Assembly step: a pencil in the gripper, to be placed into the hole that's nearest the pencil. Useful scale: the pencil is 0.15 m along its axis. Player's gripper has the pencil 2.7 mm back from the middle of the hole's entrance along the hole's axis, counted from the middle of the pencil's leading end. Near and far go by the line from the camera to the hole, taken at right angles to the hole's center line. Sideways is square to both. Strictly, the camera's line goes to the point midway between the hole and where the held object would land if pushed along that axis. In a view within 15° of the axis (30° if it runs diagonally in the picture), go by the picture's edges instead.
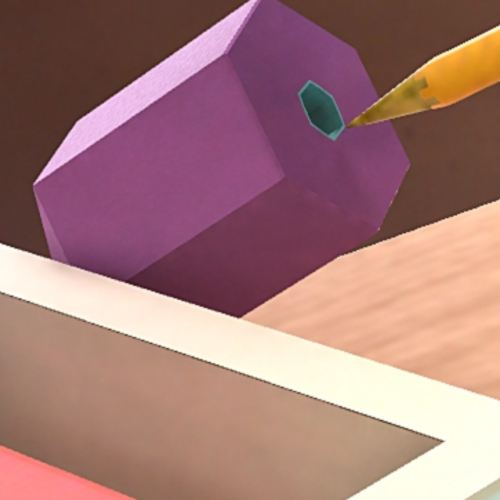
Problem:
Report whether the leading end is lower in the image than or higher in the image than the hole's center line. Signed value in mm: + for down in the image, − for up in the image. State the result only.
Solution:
4.7
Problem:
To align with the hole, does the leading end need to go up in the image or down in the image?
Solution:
up
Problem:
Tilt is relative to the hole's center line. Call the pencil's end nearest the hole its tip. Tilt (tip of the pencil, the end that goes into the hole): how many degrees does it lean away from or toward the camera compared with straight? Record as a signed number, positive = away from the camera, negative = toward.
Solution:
-6°
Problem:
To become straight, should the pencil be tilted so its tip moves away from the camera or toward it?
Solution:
It should be tilted so its tip moves away from the camera.
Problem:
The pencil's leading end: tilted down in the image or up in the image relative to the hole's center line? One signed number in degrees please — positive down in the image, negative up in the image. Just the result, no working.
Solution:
-7
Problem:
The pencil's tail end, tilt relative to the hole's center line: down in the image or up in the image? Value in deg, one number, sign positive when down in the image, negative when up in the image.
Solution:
7
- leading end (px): (346,127)
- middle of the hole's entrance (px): (321,110)
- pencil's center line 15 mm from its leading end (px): (421,91)
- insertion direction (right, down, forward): [-0.76, 0.42, 0.50]
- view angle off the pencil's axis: 66°
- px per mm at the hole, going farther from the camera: 2.9
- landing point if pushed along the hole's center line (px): (334,135)
